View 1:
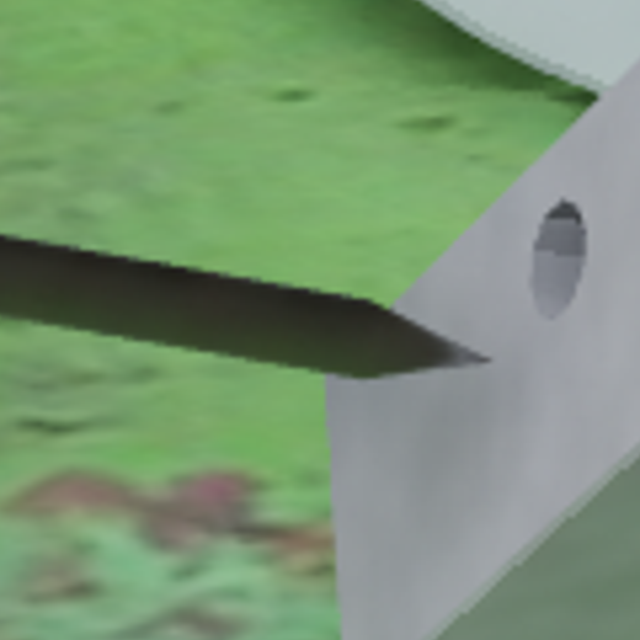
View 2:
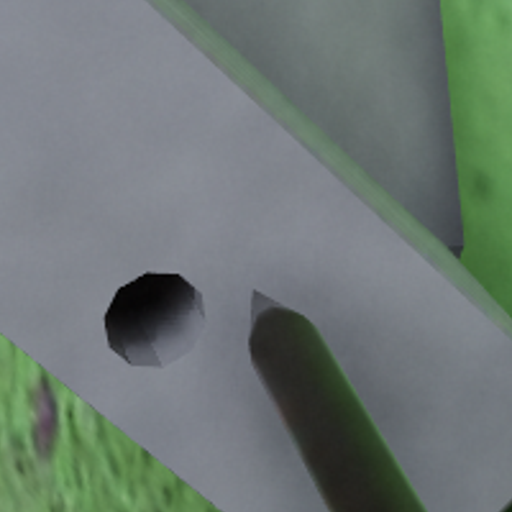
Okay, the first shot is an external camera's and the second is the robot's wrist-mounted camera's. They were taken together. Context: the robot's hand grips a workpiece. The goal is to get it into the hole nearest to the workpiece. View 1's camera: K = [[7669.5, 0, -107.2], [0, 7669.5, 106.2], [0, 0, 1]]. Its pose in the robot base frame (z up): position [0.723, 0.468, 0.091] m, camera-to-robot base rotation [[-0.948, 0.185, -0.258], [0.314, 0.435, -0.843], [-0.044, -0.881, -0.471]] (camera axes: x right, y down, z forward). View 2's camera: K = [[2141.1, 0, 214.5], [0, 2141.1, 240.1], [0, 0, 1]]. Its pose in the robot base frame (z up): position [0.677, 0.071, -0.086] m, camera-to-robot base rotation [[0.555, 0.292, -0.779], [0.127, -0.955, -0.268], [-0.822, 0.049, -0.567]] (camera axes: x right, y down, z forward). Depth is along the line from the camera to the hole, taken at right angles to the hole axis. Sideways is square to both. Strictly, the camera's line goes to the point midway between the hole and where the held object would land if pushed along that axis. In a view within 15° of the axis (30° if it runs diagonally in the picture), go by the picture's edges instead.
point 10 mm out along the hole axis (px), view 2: (179, 367)
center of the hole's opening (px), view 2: (155, 320)
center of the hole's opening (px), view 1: (558, 259)
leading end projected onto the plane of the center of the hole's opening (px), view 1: (551, 371)
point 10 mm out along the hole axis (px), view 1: (435, 238)

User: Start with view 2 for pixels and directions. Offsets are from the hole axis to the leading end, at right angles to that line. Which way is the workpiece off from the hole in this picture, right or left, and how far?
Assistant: Right, 8.4 mm
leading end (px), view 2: (252, 289)
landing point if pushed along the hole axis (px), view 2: (239, 268)

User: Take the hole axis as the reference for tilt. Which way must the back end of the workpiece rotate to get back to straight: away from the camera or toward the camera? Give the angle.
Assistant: Toward the camera, 5°
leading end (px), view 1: (494, 362)
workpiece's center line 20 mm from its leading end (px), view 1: (236, 316)
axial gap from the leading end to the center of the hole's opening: 4.7 mm
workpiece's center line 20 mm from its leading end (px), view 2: (320, 410)

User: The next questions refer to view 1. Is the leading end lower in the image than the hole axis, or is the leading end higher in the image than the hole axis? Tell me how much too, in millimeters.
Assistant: 8.1 mm lower
